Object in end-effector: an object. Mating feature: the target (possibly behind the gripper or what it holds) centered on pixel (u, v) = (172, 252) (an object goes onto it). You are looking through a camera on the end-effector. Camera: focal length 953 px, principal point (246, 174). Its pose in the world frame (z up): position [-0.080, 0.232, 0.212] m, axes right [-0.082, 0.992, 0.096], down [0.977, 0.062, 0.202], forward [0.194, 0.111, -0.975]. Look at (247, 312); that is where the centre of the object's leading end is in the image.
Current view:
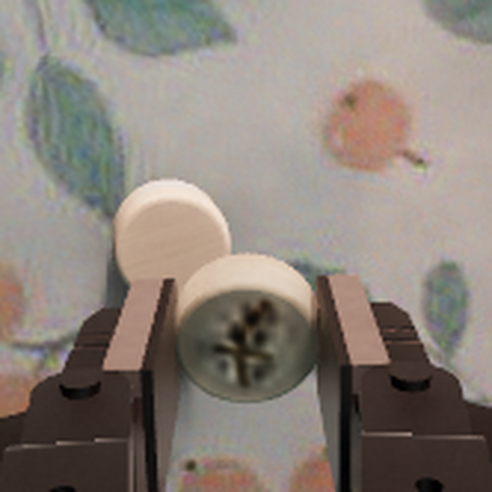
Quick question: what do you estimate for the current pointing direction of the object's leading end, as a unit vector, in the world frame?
[-0.23, 0.08, -0.97]
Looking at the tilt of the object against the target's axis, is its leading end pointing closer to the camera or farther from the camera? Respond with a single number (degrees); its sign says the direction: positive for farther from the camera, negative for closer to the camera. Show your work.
If it were straight, the object would be seen about 21° from end-on
It's seen about 33° from end-on
Its rear end leans 33 - 21 = 12° farther from the camera, so its leading end points closer to the camera
=> -12
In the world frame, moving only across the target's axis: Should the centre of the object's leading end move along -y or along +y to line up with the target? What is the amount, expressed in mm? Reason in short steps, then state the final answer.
Move right ≈ -11.8 mm, along [-0.24, 0.97, 0.00]
Move farther from the camera ≈ -1.9 mm, along [0.97, 0.24, 0.00]
y: -11.8 × 0.97 + -1.9 × 0.24 = -11.9 mm
=> -y, 11.9 mm
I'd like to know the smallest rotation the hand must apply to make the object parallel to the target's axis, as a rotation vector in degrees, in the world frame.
[-5, -13, 0]
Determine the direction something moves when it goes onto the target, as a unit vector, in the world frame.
[0.00, 0.00, -1.00]
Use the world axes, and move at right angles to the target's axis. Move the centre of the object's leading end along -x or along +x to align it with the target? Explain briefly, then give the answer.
Move right ≈ -11.8 mm, along [-0.24, 0.97, 0.00]
Move farther from the camera ≈ -1.9 mm, along [0.97, 0.24, 0.00]
x: -11.8 × -0.24 + -1.9 × 0.97 = 1.0 mm
=> +x
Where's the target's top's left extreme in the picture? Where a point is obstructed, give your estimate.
(114, 262)
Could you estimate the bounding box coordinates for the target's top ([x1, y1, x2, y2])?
[114, 196, 228, 305]
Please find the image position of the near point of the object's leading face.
(235, 251)
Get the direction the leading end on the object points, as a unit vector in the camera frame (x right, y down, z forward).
[0.01, -0.42, 0.91]
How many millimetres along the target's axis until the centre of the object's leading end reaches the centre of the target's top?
37.8 mm
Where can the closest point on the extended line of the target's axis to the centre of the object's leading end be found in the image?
(176, 314)
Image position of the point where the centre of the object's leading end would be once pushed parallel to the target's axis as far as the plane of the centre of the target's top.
(229, 250)
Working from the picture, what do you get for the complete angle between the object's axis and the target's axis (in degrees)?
14°
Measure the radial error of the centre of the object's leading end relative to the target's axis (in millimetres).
11.9 mm
